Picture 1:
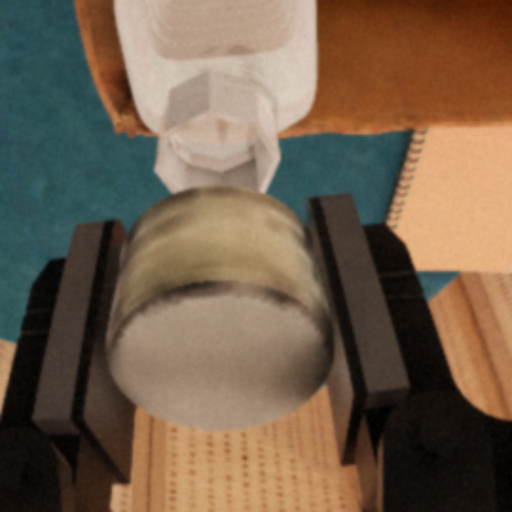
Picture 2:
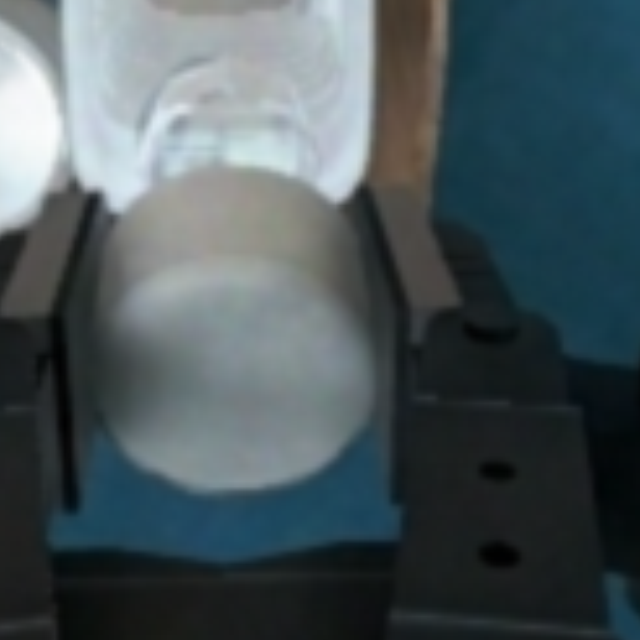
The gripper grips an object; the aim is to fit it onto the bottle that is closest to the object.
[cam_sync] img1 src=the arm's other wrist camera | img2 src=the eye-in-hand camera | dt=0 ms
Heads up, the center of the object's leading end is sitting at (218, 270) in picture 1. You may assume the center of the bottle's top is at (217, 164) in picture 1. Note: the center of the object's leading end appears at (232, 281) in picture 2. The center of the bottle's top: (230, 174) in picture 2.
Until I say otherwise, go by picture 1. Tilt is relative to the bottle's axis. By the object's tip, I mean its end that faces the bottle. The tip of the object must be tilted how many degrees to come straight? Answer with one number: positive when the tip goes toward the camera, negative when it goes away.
+10°
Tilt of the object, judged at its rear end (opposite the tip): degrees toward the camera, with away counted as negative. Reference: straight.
10°
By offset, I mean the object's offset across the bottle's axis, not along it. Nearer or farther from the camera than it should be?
nearer
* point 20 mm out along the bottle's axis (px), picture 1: (219, 230)
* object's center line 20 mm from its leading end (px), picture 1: (220, 363)
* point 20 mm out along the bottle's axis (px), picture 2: (231, 225)
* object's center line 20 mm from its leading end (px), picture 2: (232, 385)
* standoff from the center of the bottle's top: 32 mm
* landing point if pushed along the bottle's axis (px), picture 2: (230, 189)
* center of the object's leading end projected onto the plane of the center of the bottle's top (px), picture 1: (215, 155)
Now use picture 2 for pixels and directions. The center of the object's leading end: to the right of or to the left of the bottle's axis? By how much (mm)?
0 mm
